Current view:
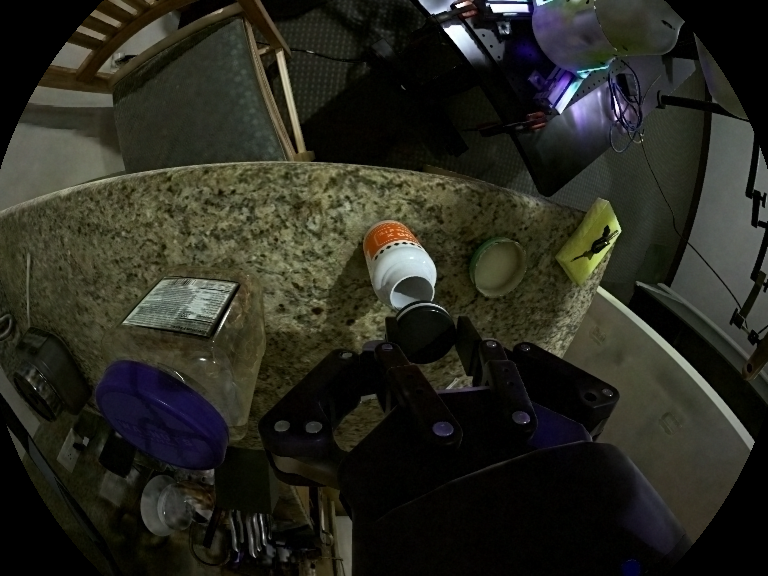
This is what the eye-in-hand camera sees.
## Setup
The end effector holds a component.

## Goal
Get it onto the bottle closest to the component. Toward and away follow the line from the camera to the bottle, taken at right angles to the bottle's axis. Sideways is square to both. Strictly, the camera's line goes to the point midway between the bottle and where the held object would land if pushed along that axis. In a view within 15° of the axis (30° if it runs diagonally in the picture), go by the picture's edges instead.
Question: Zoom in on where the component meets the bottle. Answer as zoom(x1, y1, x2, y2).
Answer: zoom(350, 240, 490, 380)
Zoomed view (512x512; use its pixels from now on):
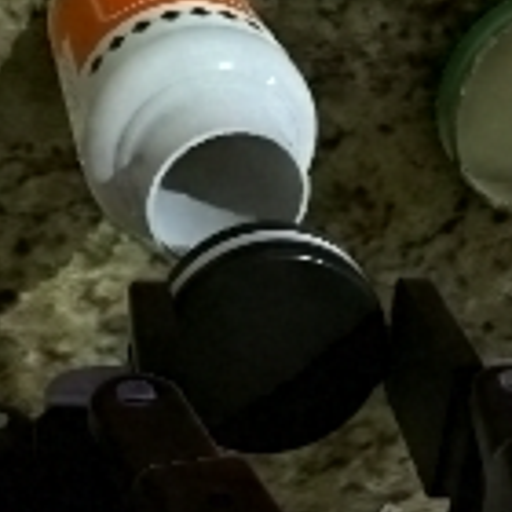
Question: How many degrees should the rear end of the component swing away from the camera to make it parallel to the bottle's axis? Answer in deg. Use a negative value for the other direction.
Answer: 14
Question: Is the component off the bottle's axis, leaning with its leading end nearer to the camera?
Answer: no
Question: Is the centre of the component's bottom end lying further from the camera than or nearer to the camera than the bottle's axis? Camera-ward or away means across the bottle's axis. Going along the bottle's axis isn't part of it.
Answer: further
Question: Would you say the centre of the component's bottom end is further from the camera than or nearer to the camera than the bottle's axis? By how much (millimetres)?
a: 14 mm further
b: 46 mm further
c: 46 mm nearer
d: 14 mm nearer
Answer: a
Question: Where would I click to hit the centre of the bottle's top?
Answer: (229, 201)
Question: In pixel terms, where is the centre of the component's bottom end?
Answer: (261, 323)
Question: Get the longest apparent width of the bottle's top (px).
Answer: 168 px
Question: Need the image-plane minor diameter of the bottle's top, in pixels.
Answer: 138 px
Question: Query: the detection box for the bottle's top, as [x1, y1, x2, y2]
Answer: [147, 126, 309, 271]
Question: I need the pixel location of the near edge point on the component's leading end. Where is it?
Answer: (218, 230)
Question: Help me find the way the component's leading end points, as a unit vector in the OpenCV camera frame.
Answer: [-0.06, -0.29, 0.96]
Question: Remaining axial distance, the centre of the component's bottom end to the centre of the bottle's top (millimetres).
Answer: 19 mm
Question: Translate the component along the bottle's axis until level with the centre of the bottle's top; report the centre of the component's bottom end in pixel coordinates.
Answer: (235, 264)
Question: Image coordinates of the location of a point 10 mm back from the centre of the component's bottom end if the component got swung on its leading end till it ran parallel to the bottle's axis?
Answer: (276, 358)
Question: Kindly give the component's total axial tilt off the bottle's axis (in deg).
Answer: 14 deg
